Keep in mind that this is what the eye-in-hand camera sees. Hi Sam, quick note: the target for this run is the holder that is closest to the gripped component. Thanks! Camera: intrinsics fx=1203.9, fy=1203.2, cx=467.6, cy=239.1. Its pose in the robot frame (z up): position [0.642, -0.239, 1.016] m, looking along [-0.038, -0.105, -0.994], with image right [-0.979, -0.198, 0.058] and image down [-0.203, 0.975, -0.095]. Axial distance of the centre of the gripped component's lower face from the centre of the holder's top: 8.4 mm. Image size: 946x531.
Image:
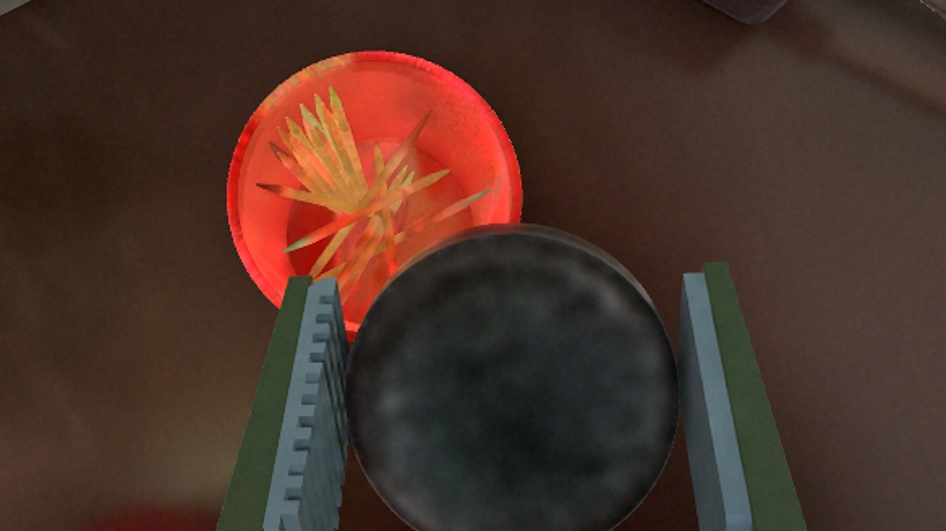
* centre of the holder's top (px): (375, 194)
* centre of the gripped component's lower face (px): (512, 381)
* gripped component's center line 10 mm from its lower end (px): (510, 398)
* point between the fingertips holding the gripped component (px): (508, 331)
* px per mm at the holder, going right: 5.9
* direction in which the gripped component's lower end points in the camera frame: [0.05, -0.14, 0.99]
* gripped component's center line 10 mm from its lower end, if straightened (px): (518, 383)
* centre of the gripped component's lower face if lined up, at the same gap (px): (374, 188)
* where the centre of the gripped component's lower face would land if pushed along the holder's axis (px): (507, 380)

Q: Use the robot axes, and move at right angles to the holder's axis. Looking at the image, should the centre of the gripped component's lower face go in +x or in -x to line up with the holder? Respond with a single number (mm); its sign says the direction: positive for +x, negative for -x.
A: +28.4

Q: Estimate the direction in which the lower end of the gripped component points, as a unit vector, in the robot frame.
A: [-0.06, -0.25, -0.97]

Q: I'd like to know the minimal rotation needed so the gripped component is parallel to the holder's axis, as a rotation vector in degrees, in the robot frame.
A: [15, -3, 0]

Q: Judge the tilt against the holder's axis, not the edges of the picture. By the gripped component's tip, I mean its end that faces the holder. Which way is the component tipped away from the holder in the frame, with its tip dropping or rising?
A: rising

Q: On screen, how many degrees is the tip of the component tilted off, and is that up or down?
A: 14°, up

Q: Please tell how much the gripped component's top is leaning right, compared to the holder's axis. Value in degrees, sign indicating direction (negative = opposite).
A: -6

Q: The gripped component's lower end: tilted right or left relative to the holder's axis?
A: right

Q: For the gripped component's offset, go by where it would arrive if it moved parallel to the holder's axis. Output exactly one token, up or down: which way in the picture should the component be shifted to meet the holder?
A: up

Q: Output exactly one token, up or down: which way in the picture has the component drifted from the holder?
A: down

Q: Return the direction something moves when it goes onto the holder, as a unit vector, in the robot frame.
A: [0.00, 0.00, -1.00]
